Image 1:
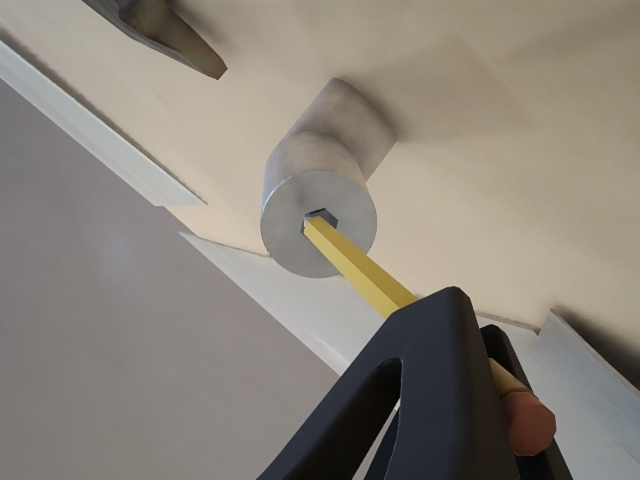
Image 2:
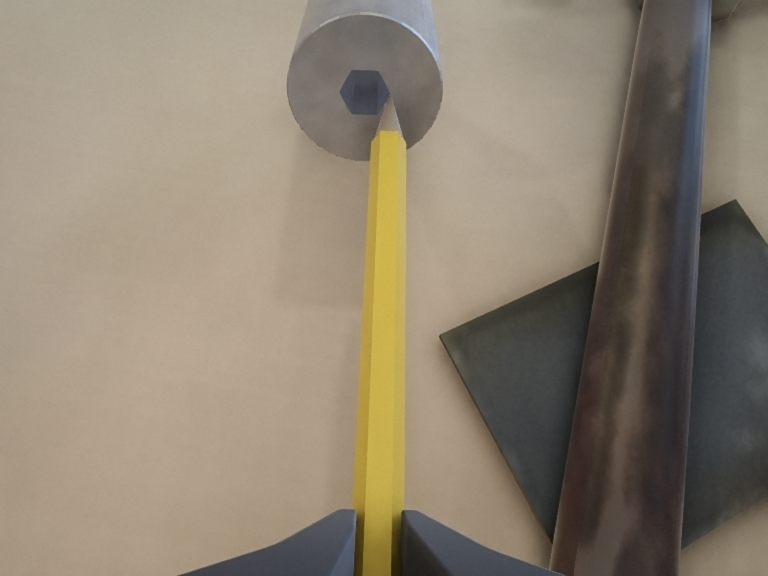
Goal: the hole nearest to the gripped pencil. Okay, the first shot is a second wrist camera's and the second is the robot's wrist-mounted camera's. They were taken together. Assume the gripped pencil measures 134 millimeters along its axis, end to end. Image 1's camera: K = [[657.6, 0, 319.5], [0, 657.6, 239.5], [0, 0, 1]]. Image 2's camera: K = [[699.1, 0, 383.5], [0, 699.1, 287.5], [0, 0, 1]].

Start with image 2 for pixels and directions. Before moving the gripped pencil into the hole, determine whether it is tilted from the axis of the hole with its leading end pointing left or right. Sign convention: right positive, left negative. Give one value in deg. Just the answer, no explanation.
0

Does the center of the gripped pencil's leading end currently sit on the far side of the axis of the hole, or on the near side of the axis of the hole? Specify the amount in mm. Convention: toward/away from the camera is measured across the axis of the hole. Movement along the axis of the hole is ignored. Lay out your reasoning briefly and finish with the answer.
Image 2: leading end at x=390, y=97, hole at x=364, y=92
Image 1: leading end at x=305, y=217, hole at x=319, y=226
Let g be the gap along the axis, d the offset away from image 2's camera, and s the offset to the right in image 2
s ≈ 6.1 mm
In image 2 it looks 0.6 mm out along the axis: 0.4 g + 0.91 d - 0.04 s = 0.6
In image 1 it looks -3.2 mm out along the axis: 0.36 g - 0.56 d - 0.74 s = -3.2
Solving: g = 3.0 mm, d = -0.4 mm
Answer: 0.4 mm to the near side

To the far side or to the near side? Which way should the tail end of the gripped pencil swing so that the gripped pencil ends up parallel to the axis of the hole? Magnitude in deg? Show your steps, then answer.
Leading end at x=390, y=97
50 mm back along its center line: x=385, y=260
If it were straight, that would be at x=390, y=214
The difference has a component of 50.1 px to the far side
At about 4.39 px/mm, that's 50.1 / 4.39 = 11.4 mm
Its tail end leans asin(11.4 / 50) = 13° that way, so its leading end points to the near side
Answer: 13° to the near side
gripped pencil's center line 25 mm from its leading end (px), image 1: x=323, y=235
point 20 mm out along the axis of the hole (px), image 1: x=323, y=251
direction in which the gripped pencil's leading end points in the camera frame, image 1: [-0.22, -0.22, 0.95]
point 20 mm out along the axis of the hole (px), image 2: x=362, y=131
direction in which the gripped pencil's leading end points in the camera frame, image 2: [0.02, -0.79, 0.61]
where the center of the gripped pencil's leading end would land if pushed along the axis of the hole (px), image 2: x=390, y=92
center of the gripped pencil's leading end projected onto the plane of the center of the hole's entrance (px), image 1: x=304, y=214

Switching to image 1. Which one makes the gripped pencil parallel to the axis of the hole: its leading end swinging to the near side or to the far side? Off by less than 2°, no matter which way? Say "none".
near side

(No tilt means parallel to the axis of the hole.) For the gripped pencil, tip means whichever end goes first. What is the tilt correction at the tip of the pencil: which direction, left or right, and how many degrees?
Right, 11°

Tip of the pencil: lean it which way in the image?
Right
